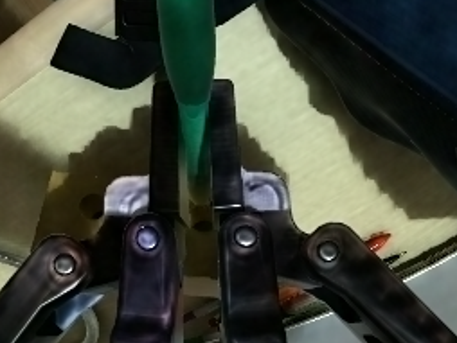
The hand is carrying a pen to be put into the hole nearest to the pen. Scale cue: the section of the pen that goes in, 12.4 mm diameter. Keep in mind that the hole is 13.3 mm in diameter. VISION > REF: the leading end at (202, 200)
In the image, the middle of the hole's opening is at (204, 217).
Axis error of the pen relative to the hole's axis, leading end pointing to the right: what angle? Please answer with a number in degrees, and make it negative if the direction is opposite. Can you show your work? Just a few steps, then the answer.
Leading end at (202, 200)
50 mm back along its center line: (197, 151)
If it were straight, that would be at (200, 142)
The difference has a component of 2.5 px to the left
At about 2.99 px/mm, that's 2.5 / 2.99 = 0.8 mm
Its rear end leans asin(0.8 / 50) = 1° that way, so its leading end points to the right
=> +1

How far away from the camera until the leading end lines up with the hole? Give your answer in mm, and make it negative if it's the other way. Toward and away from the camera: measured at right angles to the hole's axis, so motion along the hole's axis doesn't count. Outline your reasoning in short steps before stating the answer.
Leading end at (202, 200), hole at (204, 217)
Gap along the axis ≈ 3.9 mm
Pushed straight in, it lands at (202, 203)
Its miss has a component of 14.3 px further from the camera
Scale that way ≈ 2.05 px/mm
Offset = 14.3 / 2.05 = 7.0 mm
=> -7.0

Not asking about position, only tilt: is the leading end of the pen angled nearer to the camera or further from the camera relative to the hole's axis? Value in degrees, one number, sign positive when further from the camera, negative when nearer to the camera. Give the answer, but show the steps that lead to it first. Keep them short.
If it were straight, the pen would be seen about 23° from end-on
It's seen about 19° from end-on
Its rear end leans 23 - 19 = 4° nearer to the camera, so its leading end points further from the camera
=> +4
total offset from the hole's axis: 7.0 mm
